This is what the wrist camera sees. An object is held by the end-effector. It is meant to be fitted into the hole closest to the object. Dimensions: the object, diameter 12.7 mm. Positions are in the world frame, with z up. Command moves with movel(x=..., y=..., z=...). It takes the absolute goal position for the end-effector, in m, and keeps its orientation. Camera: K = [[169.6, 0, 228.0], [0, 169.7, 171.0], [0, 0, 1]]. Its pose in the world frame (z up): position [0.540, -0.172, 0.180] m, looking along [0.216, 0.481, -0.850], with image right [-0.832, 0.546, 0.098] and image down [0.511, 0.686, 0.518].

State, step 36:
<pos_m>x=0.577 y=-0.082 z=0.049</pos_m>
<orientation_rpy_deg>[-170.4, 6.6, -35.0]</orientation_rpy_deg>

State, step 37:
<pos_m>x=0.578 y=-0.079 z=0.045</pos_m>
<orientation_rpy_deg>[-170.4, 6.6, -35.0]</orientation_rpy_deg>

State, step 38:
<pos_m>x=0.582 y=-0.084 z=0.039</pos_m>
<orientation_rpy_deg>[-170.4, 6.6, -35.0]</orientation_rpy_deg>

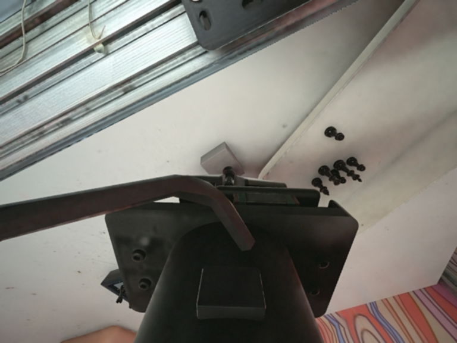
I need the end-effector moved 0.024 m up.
movel(x=0.582, y=-0.084, z=0.063)
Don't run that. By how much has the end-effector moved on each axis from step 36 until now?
x=0.005 y=-0.002 z=-0.010
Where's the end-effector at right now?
x=0.582 y=-0.084 z=0.039
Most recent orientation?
[-170.4, 6.6, -35.0]
